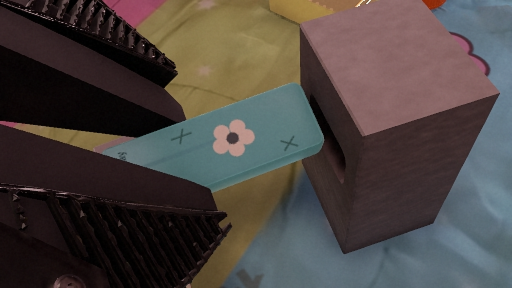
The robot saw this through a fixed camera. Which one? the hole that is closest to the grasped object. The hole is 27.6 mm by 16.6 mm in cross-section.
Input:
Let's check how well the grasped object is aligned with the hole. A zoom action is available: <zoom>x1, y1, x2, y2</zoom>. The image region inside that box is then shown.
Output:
<zoom>140, 0, 410, 270</zoom>
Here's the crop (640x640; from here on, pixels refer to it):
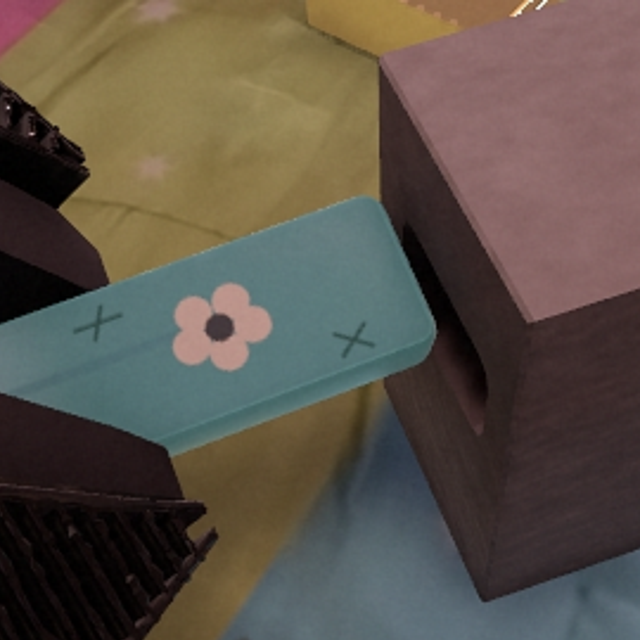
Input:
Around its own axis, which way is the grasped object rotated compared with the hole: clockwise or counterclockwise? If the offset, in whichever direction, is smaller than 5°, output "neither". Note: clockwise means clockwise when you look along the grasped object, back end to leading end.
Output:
Clockwise
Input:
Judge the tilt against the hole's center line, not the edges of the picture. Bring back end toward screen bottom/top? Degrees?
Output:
Toward screen top, 3°
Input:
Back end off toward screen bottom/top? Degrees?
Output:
Toward screen bottom, 3°
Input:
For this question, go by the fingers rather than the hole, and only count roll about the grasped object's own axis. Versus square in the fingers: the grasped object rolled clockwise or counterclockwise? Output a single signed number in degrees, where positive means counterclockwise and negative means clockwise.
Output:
-15
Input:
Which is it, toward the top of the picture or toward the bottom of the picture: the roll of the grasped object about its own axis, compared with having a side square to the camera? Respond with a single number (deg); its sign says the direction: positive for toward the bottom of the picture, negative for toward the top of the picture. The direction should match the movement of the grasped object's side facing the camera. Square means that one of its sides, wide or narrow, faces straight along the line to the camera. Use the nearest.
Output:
-17
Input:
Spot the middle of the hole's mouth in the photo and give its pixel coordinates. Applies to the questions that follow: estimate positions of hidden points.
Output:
(441, 327)
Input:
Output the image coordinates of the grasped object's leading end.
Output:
(406, 273)
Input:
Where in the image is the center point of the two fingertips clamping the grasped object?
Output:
(118, 387)
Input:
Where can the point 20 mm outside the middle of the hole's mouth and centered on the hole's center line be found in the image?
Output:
(295, 373)
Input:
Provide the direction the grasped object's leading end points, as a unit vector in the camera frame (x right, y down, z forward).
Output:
[0.93, -0.34, 0.10]
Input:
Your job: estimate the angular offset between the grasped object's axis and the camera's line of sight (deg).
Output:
77°
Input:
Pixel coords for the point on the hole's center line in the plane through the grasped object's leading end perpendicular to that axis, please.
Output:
(429, 331)
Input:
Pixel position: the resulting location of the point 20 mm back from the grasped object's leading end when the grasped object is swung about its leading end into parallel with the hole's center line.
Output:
(262, 317)
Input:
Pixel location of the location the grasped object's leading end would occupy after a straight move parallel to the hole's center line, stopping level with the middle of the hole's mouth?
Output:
(418, 269)
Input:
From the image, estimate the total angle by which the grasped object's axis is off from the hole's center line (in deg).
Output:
3°
